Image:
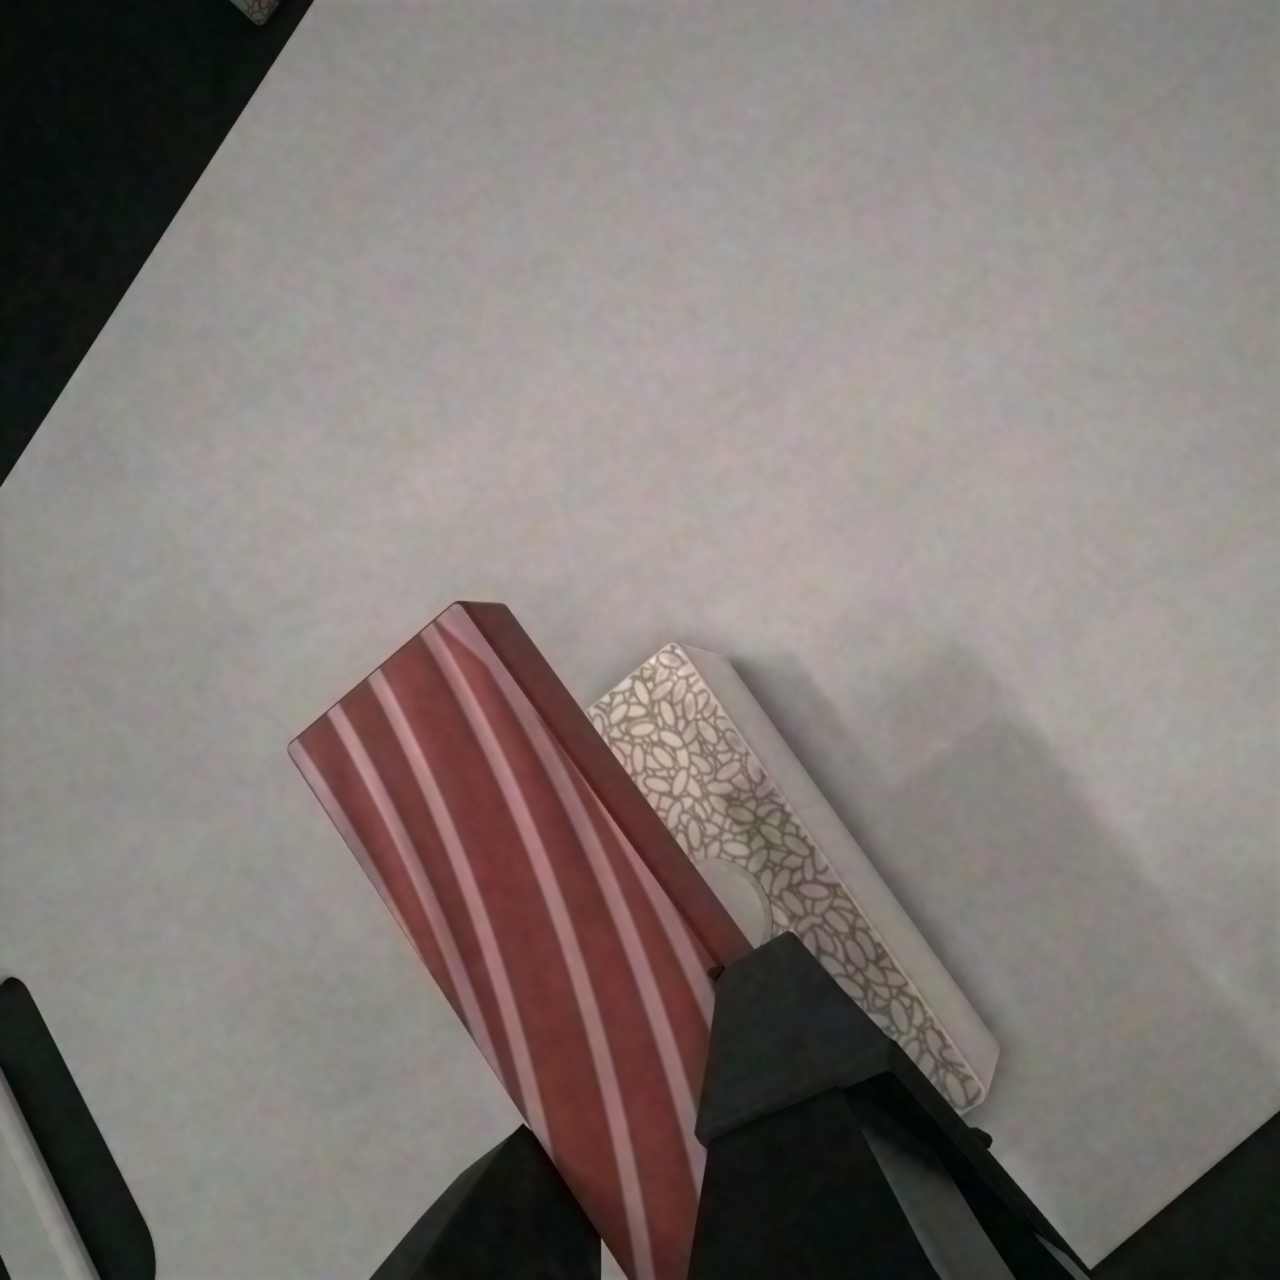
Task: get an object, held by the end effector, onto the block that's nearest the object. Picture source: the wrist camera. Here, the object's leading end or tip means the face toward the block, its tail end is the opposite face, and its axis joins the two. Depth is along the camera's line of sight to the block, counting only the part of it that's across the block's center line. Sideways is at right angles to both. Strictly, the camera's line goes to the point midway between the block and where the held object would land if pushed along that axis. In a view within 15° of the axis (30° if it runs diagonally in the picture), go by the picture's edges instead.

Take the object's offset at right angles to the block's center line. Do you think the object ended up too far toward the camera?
Yes
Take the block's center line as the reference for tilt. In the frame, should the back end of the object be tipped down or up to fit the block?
up
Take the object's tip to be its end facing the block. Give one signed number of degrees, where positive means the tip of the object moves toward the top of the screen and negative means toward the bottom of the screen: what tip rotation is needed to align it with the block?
-9
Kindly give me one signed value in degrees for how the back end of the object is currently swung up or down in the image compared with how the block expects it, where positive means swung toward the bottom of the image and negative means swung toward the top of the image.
+9°
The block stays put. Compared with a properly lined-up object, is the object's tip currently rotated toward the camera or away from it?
The tip is rotated 2° away from the camera.
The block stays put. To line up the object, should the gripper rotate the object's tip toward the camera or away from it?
Rotate the tip 2° toward the camera.
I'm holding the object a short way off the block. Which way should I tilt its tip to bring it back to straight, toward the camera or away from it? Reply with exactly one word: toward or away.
toward
